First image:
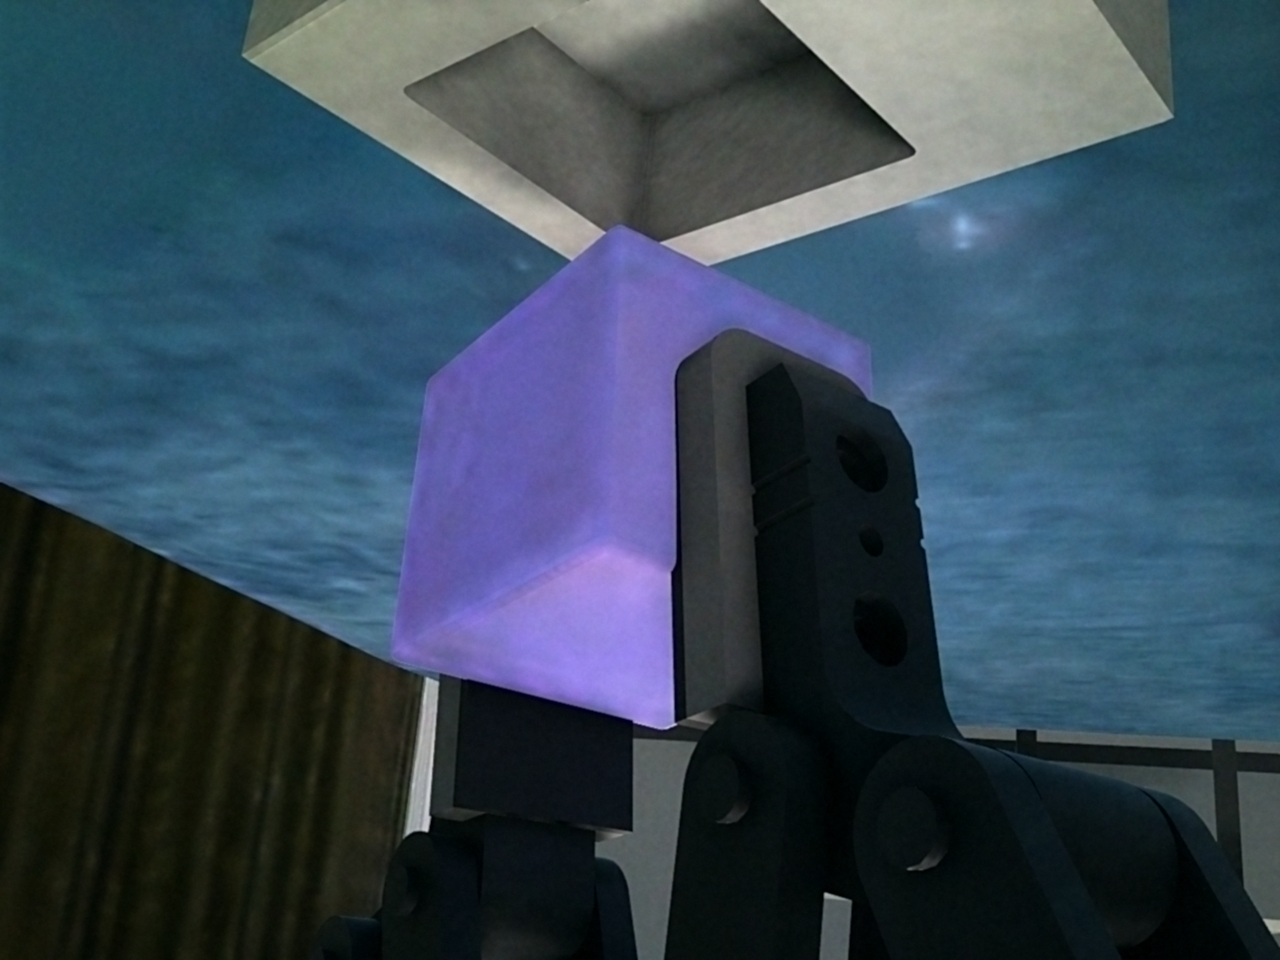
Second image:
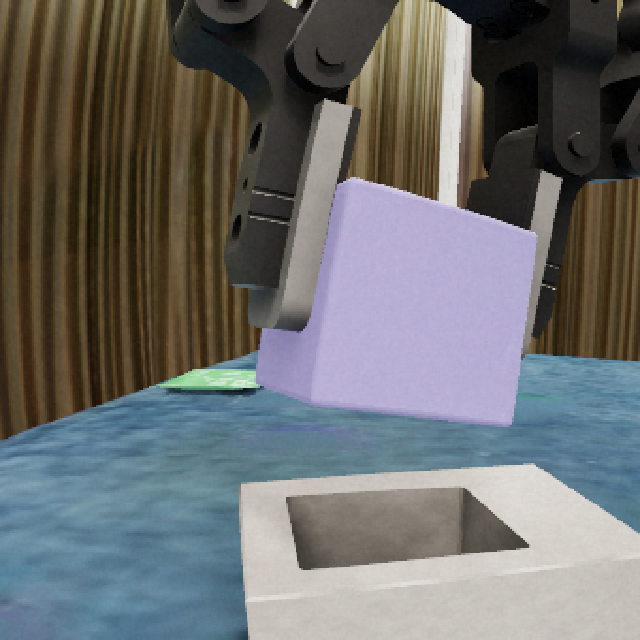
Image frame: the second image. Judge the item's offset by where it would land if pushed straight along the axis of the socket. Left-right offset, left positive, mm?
4.0 mm

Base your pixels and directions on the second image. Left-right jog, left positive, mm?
-4.0 mm

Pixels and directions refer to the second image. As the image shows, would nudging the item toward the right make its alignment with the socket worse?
No

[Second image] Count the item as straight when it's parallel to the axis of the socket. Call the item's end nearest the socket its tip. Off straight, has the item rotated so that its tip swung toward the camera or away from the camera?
Toward the camera

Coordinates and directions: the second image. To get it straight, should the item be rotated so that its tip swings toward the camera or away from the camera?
Away from the camera

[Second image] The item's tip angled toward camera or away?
toward

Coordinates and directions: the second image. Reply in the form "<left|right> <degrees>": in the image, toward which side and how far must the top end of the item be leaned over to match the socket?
left 9

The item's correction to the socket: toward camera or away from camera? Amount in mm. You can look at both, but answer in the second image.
Away from camera, 8.2 mm.

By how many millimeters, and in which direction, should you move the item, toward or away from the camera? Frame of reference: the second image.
8.2 mm away from the camera
